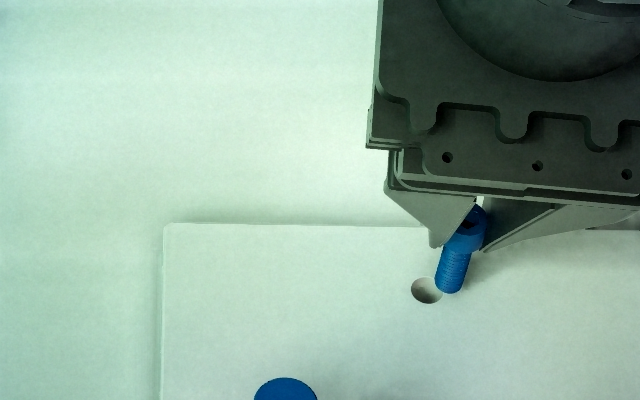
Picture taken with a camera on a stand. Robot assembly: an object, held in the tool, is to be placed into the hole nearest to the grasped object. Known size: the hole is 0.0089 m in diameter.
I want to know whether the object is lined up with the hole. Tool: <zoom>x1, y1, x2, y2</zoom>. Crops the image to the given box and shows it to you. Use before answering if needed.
<zoom>390, 220, 520, 350</zoom>
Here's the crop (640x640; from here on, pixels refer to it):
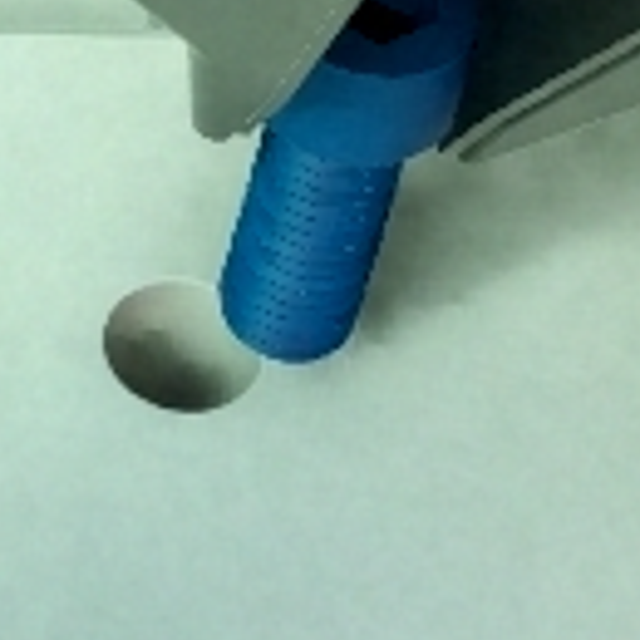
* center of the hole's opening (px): (183, 344)
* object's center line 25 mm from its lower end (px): (361, 25)
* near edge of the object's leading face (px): (273, 361)
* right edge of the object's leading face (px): (356, 324)
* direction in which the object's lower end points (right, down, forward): [-0.11, 0.66, 0.74]
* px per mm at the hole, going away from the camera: 14.2
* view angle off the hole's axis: 36°
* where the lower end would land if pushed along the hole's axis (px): (282, 320)
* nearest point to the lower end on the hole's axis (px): (186, 330)
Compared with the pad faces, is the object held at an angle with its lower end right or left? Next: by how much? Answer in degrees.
right, 1°
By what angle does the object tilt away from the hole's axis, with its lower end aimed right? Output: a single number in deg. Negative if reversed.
-1
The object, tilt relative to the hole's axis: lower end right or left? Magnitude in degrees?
left, 1°
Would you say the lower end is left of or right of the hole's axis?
right
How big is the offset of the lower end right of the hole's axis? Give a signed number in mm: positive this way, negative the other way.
5.2
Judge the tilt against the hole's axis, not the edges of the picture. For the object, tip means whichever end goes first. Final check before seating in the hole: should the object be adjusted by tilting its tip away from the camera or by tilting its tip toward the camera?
It should be adjusted by tilting its tip 4° away from the camera.
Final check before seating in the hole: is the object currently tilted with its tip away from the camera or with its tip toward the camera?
It is tilted with its tip 4° toward the camera.
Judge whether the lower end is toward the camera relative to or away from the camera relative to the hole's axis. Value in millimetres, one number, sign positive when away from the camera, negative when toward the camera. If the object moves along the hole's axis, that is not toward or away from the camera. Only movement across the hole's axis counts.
3.3
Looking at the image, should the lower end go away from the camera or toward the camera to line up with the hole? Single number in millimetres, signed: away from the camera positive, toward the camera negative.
-3.3
